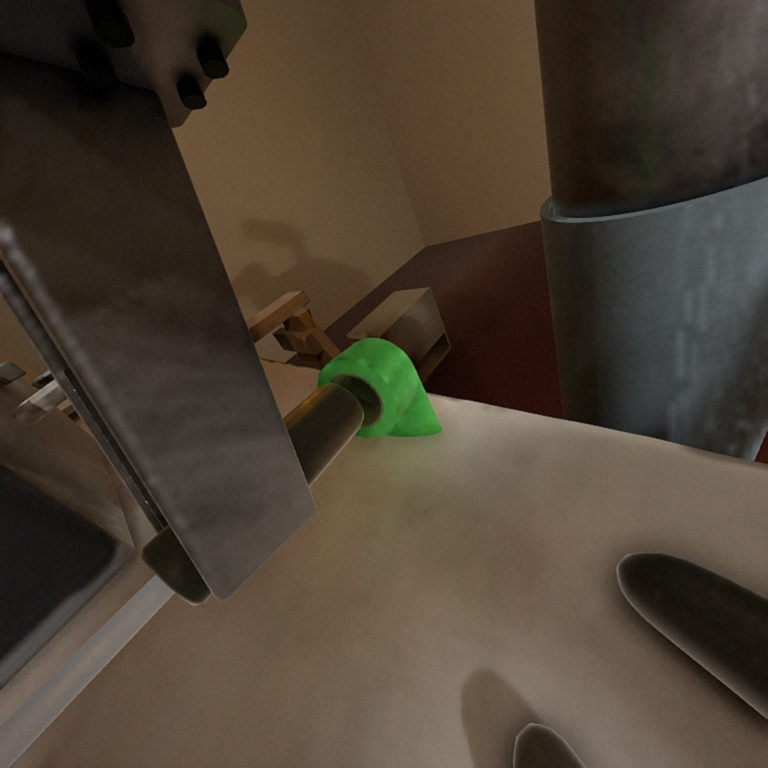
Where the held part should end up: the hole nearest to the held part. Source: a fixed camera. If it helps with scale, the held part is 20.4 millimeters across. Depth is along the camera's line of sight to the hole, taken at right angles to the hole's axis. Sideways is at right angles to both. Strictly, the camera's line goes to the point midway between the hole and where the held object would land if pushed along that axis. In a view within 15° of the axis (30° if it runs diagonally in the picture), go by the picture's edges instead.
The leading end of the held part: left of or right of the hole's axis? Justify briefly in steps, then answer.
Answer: Leading end at x=345, y=401, hole at x=355, y=401
Gap along the axis ≈ 3.2 mm
Pushed straight in, it lands at x=349, y=396
Its miss has a component of 7.0 px left
Scale that way ≈ 2.74 px/mm
Offset = 7.0 / 2.74 = 2.6 mm
Answer: left

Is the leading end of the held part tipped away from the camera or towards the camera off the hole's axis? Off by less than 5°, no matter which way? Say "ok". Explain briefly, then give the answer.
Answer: If it were straight, the held part would be seen about 47° from end-on
It's seen about 57° from end-on
Its rear end leans 57 - 47 = 10° away from the camera, so its leading end points towards the camera
Answer: towards

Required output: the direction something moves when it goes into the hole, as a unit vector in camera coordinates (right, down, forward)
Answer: [0.42, -0.47, 0.78]

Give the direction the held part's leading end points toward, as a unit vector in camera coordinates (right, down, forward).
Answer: [0.51, -0.57, 0.65]

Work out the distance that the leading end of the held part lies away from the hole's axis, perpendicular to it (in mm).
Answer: 2.6
